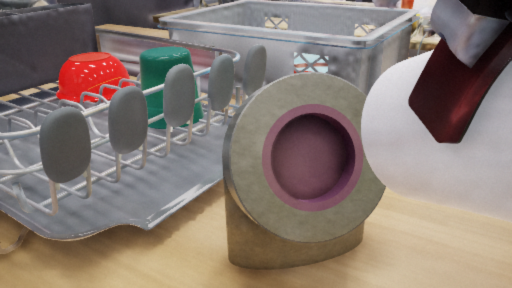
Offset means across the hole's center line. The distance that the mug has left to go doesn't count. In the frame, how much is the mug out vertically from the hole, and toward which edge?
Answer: 17.3 mm, toward the top edge
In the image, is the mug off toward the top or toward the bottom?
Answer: Top
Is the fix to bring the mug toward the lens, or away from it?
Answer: Toward the lens, 2.6 mm.
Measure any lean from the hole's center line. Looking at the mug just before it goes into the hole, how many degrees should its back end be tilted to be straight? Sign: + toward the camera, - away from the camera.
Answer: +5°
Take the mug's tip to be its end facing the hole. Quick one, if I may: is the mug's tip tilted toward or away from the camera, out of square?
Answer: Toward
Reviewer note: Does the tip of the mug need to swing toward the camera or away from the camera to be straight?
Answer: The tip needs to swing 5° away from the camera.
